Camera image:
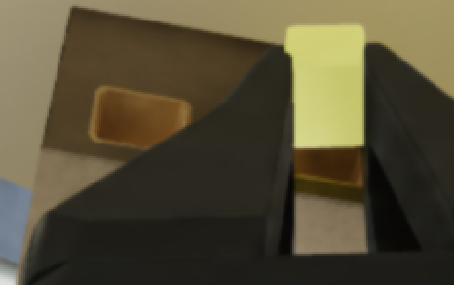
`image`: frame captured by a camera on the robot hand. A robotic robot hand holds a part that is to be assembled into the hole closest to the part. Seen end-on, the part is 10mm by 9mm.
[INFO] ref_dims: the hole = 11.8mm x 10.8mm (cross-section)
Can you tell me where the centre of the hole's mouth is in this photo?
[329, 154]

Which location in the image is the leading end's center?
[329, 130]

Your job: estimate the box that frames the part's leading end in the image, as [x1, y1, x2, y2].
[289, 109, 367, 152]

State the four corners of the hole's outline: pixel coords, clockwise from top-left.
[286, 121], [369, 136], [373, 187], [286, 172]

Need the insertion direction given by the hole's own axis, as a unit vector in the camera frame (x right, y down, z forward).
[-0.23, 0.84, 0.49]

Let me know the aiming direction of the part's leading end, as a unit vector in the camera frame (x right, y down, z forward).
[0.05, 0.87, 0.49]

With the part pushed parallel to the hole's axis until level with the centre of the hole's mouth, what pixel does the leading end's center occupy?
[316, 171]

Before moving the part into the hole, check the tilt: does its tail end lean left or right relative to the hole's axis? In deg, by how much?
16° left

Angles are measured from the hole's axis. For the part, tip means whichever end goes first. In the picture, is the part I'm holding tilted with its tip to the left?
No

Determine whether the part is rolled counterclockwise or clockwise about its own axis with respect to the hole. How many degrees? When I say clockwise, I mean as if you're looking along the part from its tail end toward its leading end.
3° clockwise

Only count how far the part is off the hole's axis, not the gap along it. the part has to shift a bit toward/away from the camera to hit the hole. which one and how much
away, 4.5 mm

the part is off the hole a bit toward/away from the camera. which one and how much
toward, 4.5 mm

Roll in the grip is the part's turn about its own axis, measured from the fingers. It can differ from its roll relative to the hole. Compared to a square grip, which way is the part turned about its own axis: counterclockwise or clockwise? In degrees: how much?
4° clockwise

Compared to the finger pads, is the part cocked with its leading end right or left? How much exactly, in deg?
3° right
